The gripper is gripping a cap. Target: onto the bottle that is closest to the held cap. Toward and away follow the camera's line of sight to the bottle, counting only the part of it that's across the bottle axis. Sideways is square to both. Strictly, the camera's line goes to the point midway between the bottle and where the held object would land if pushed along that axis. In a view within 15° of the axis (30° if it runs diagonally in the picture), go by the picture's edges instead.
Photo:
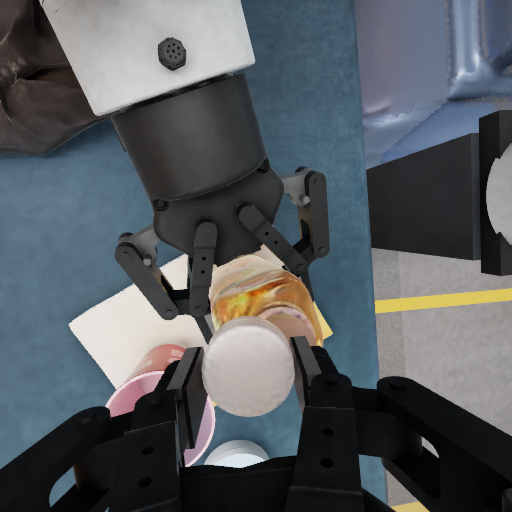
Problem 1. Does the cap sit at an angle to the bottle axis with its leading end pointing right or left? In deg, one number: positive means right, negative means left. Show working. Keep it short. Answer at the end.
Leading end at (248, 357)
10 mm back along its center line: (248, 365)
If it were straight, that would be at (251, 366)
The difference has a component of 2.9 px left
At about 2.36 px/mm, that's 2.9 / 2.36 = 1.2 mm
Its tail end leans asin(1.2 / 10) = 7° that way, so its leading end points right
Answer: 7
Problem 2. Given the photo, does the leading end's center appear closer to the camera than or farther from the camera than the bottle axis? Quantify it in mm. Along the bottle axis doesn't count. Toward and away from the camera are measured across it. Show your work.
Leading end at (248, 357), bottle at (285, 351)
Gap along the axis ≈ 5.5 mm
Pushed straight on, it lands at (247, 353)
Its miss has a component of 17.0 px closer to the camera
Scale that way ≈ 1.98 px/mm
Offset = 17.0 / 1.98 = 8.6 mm
Answer: 8.6 mm closer
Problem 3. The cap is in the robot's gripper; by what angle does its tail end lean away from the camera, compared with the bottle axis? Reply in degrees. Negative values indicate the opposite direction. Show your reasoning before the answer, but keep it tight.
Leading end at (248, 357)
10 mm back along its center line: (248, 365)
If it were straight, that would be at (251, 366)
The difference has a component of 2.0 px closer to the camera
At about 2.21 px/mm, that's 2.0 / 2.21 = 0.9 mm
Its tail end leans asin(0.9 / 10) = 5° that way, so its leading end points farther from the camera
Answer: -5
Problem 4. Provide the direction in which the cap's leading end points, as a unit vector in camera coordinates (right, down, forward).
[-0.01, -0.06, 1.00]
